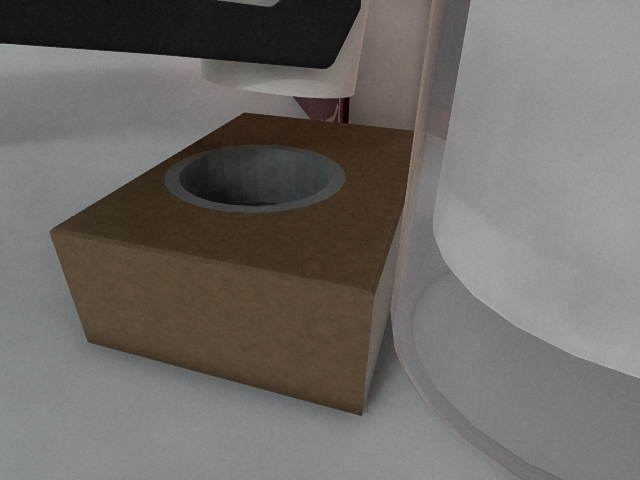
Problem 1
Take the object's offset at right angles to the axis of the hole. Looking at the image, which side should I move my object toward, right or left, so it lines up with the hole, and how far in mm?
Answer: Left, 6.5 mm
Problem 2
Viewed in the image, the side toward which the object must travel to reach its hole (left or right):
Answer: Left
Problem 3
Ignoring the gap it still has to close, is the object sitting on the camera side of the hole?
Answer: No
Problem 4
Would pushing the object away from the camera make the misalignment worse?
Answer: Yes
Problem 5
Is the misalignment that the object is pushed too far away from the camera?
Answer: Yes
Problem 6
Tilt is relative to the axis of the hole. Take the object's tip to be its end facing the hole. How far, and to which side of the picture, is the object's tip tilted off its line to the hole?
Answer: 6.4° to the left
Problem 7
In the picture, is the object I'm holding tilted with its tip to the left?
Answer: Yes
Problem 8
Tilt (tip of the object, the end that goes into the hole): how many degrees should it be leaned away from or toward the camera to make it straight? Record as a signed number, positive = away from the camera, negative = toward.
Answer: 5.0°
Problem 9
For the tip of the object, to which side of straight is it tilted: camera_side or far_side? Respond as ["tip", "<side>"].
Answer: ["tip", "camera_side"]
